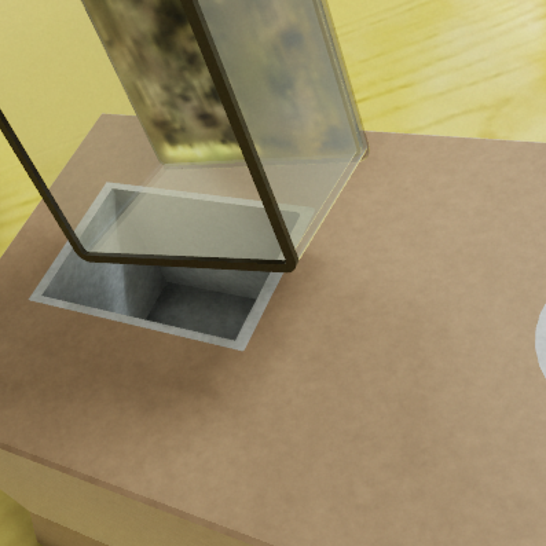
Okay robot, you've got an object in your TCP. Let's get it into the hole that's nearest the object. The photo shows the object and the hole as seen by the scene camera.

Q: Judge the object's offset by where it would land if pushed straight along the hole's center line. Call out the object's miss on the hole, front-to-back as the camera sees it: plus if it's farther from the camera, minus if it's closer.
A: -11.6 mm
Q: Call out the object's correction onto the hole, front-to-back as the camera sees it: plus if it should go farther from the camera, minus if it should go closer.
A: +11.6 mm
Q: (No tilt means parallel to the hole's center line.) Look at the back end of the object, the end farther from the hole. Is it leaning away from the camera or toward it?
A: Away
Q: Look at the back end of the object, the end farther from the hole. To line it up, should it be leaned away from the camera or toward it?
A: Toward it
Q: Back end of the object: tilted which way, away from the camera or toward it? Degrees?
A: Away from the camera, 12.9°
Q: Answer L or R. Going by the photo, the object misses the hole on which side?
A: R
